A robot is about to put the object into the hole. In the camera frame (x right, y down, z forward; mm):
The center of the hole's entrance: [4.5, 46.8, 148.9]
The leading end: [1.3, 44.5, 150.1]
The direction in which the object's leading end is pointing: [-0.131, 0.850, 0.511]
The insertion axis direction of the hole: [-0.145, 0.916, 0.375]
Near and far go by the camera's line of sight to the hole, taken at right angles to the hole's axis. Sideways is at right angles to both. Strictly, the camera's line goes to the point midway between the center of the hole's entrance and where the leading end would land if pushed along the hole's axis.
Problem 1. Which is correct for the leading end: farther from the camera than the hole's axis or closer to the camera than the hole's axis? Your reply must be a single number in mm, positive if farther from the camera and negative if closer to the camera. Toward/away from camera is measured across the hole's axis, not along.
1.5
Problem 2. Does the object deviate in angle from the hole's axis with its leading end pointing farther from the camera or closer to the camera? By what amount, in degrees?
9° farther
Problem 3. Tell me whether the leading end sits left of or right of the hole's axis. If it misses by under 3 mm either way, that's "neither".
left
